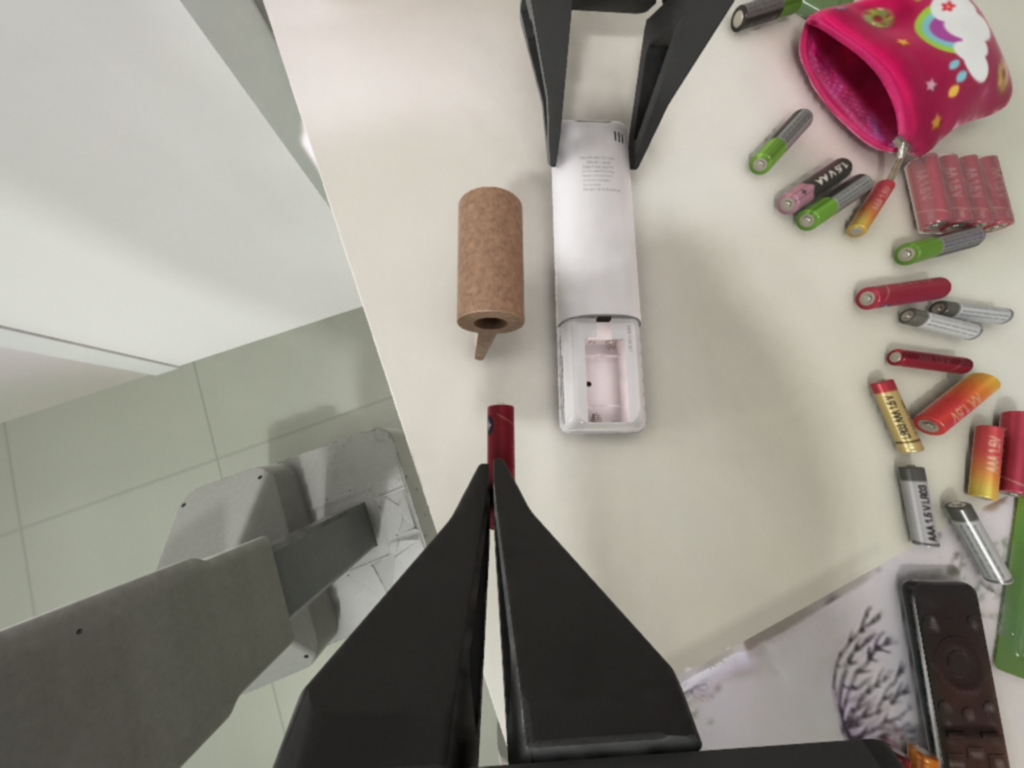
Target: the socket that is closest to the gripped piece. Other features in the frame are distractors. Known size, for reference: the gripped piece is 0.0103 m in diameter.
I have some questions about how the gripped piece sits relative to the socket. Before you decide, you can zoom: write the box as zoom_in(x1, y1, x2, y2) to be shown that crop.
zoom_in(400, 280, 640, 520)
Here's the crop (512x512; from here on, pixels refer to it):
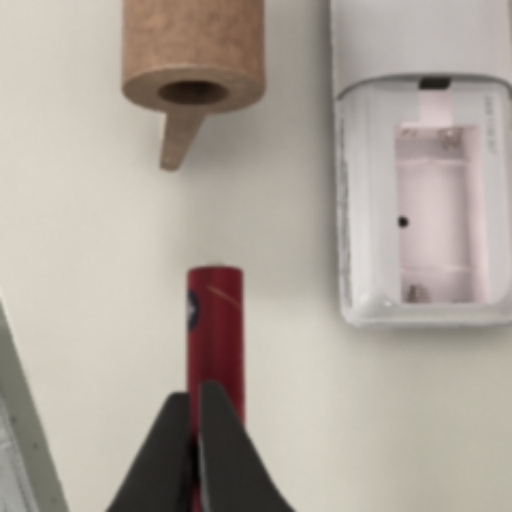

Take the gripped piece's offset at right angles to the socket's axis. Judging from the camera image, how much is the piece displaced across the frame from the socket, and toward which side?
3.7 mm toward the right

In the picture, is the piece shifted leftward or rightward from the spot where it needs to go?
It's shifted rightward.

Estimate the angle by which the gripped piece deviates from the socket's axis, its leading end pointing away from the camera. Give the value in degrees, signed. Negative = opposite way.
1

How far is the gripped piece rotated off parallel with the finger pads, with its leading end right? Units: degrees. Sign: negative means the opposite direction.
1

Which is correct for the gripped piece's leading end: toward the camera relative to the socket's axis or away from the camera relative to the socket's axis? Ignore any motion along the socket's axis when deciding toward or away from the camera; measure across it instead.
Toward

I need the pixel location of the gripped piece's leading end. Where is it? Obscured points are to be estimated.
[214, 262]

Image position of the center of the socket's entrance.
[193, 93]

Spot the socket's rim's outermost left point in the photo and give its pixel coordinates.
[156, 93]

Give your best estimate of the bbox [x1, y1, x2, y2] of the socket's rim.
[157, 80, 229, 105]

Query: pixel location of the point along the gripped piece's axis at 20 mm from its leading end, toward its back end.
[215, 378]

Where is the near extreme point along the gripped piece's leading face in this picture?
[215, 258]

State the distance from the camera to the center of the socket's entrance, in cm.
13.9 cm

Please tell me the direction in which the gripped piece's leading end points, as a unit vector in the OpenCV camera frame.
[-0.01, -0.98, 0.18]

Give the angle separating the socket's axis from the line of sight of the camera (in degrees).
71°

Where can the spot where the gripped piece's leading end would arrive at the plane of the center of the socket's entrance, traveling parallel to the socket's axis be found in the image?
[213, 86]
